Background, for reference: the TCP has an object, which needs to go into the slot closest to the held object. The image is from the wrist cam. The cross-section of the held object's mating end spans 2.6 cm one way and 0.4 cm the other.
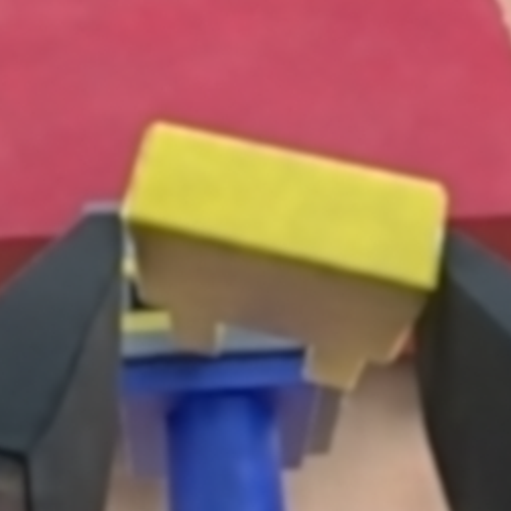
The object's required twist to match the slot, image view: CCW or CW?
CCW
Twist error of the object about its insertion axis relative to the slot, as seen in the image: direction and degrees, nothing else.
clockwise 17°
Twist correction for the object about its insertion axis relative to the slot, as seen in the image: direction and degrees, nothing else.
counterclockwise 17°
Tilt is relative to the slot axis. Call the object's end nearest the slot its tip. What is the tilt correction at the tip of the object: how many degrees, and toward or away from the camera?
11° toward the camera
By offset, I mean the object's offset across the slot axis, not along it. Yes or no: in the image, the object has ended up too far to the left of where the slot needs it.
No
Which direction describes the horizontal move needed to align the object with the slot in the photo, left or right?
Left
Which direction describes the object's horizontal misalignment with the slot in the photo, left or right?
Right
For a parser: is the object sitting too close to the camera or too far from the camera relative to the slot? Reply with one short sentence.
It is too close to the camera.
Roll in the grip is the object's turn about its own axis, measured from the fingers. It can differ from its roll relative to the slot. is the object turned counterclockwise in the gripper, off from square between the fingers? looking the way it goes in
no
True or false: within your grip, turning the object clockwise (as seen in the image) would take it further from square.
True
